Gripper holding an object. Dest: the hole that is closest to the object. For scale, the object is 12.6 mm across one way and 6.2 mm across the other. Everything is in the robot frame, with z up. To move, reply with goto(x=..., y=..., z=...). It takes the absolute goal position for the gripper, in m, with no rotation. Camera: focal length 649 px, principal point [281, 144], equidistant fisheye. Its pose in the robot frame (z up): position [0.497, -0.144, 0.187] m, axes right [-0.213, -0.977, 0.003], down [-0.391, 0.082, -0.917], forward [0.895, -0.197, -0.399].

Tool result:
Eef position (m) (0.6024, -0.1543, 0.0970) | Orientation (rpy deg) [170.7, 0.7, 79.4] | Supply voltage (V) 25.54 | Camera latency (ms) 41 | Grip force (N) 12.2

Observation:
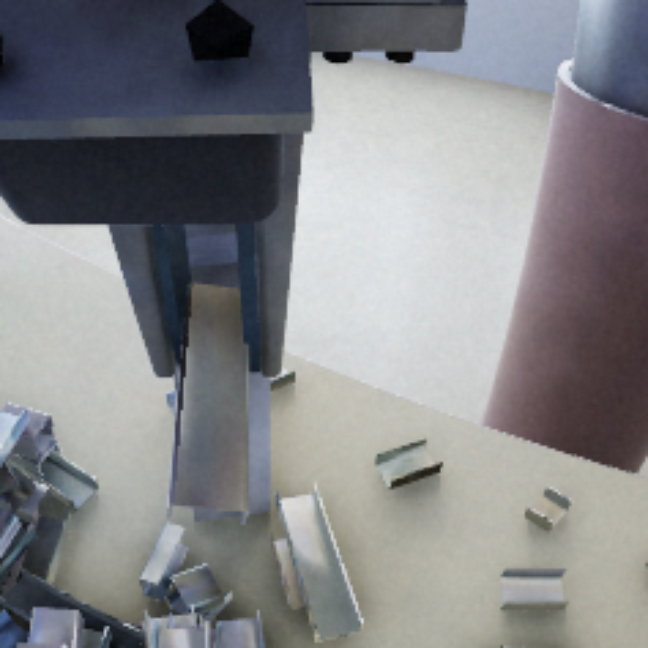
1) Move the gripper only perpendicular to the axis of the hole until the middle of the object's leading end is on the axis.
goto(x=0.6024, y=-0.1569, z=0.0978)

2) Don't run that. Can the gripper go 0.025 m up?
goto(x=0.6024, y=-0.1543, z=0.1220)
